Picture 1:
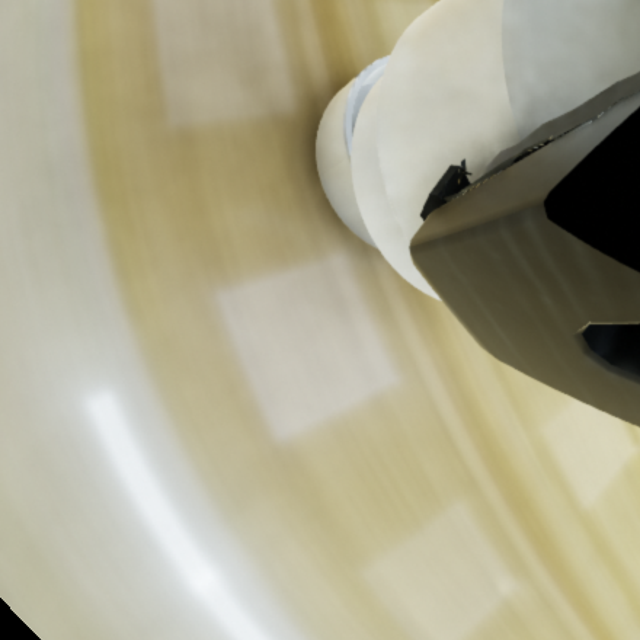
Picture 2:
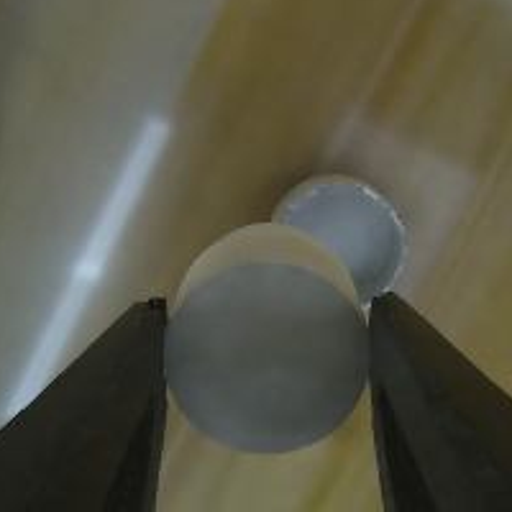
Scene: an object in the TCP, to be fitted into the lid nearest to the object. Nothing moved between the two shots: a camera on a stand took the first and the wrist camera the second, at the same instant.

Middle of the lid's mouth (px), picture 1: (434, 144)
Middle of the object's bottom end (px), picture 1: (467, 175)
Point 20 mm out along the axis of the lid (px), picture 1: (520, 95)
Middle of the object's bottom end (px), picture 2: (268, 291)
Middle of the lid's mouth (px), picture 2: (339, 250)
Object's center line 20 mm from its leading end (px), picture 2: (267, 348)
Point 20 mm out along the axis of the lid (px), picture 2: (358, 285)
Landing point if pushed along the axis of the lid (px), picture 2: (261, 253)
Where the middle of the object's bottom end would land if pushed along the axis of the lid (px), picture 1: (371, 221)

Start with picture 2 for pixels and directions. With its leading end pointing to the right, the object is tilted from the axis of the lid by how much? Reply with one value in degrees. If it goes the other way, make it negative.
+4.9

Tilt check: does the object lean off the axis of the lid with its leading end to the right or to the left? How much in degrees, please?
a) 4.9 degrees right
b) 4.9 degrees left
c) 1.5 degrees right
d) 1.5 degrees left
a

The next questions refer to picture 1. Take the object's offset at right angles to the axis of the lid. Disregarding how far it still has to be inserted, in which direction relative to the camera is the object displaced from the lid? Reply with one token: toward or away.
toward

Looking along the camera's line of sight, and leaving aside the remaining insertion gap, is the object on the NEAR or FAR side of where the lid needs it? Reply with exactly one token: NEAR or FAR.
NEAR

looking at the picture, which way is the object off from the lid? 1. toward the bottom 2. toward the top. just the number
1

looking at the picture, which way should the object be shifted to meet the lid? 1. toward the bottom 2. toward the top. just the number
2
